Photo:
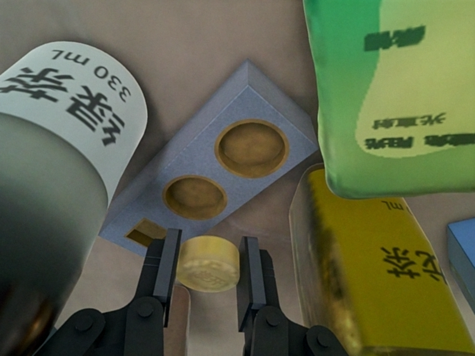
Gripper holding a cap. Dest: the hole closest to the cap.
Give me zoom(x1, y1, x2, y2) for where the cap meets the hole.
zoom(130, 150, 300, 320)
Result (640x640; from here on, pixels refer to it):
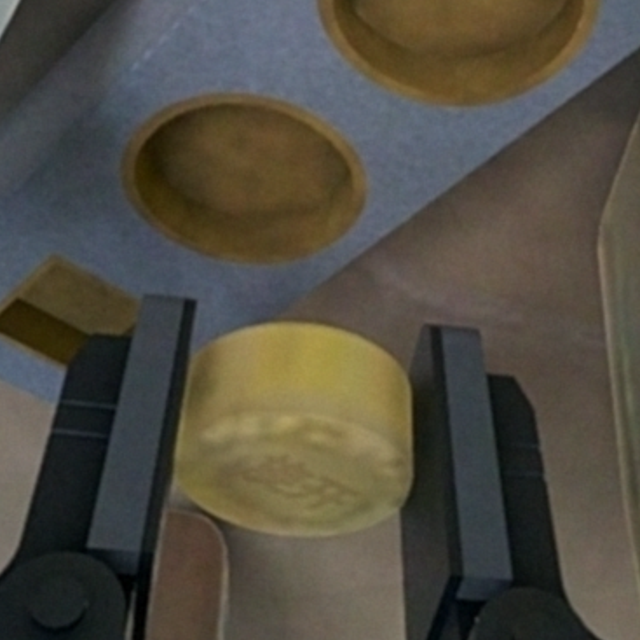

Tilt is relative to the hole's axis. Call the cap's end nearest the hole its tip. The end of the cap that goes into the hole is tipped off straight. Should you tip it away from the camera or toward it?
away

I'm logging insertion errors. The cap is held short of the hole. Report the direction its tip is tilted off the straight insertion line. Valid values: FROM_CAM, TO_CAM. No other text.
TO_CAM

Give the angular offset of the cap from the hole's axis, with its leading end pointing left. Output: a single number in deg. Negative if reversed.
1

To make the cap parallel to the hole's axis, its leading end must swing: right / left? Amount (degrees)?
right, 1°

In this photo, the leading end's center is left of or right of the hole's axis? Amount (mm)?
right, 11.3 mm

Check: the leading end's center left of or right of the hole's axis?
right
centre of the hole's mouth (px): (244, 184)
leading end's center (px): (297, 384)
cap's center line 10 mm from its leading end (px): (291, 453)
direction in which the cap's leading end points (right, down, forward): [0.02, -0.69, 0.72]
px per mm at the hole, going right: 6.6
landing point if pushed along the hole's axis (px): (317, 192)
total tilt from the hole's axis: 3°
